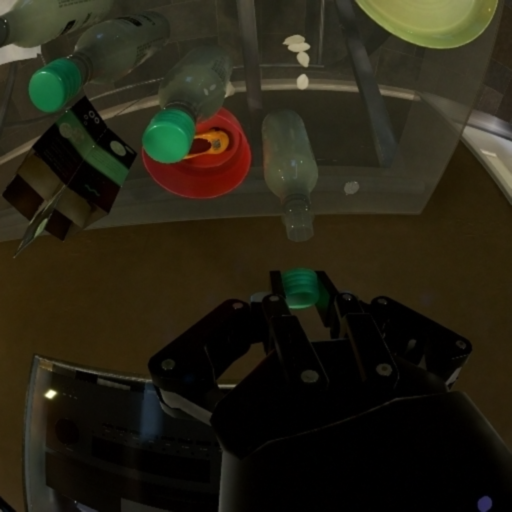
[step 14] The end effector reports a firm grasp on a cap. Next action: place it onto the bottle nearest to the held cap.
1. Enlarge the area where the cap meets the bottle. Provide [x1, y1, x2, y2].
[220, 200, 340, 320]
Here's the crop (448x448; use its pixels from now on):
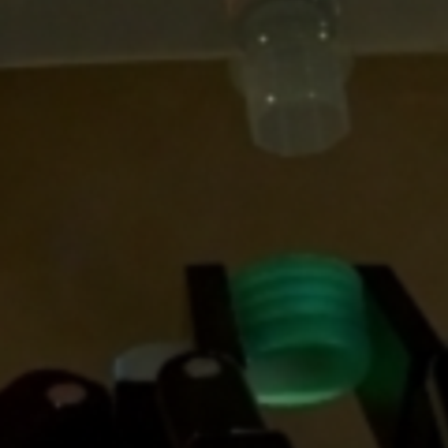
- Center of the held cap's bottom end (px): (290, 291)
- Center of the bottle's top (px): (300, 125)
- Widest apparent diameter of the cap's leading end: 146 px
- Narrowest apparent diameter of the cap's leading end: 71 px
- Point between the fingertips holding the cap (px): (285, 311)
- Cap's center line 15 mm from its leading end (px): (298, 368)
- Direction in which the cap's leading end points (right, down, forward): [-0.01, -0.82, 0.57]
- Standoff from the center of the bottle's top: 34.0 mm
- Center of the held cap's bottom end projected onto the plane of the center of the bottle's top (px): (273, 136)
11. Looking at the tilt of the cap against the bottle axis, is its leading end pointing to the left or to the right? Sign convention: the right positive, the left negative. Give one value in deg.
-1
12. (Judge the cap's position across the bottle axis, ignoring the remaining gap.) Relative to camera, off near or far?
Far
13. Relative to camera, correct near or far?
Near
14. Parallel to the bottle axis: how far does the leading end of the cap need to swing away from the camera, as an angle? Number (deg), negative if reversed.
-2
